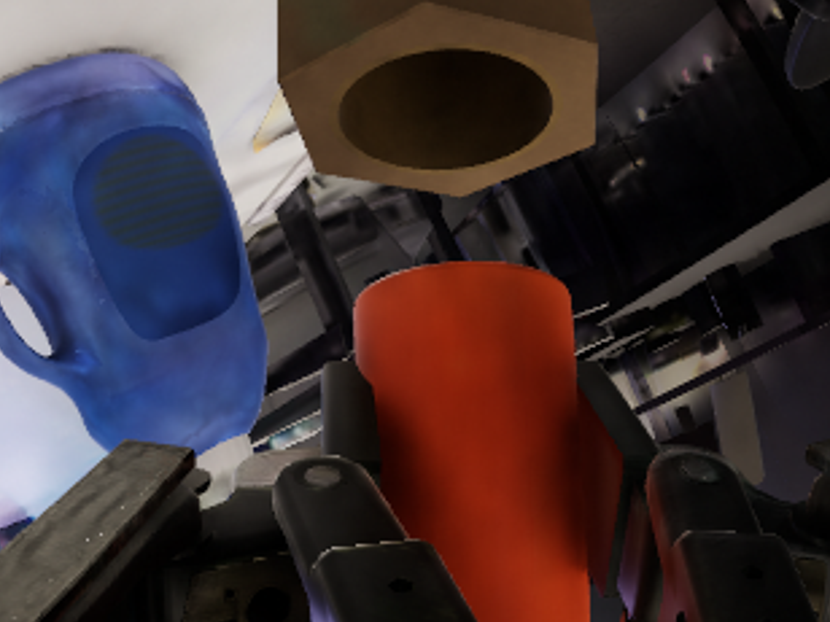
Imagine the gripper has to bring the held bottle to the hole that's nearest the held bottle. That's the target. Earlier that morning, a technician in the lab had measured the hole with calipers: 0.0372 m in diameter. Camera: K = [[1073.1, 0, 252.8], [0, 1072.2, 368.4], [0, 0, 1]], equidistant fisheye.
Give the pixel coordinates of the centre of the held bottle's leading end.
(461, 298)

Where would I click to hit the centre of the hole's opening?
(446, 114)

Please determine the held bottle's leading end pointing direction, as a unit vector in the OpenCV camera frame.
[0.01, -0.96, 0.28]

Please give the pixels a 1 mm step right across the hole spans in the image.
5.8

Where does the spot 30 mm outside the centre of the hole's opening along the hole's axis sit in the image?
(459, 271)

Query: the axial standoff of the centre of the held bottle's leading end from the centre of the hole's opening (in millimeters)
34 mm

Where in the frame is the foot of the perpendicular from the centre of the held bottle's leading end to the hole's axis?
(460, 292)

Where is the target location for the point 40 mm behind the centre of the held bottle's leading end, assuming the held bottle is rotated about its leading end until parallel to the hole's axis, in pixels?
(475, 546)

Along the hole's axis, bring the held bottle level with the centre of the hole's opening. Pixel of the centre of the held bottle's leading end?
(447, 121)

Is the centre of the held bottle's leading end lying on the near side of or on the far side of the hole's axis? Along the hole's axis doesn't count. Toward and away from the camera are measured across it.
far side

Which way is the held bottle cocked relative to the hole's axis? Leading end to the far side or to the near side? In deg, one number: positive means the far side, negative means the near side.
-4
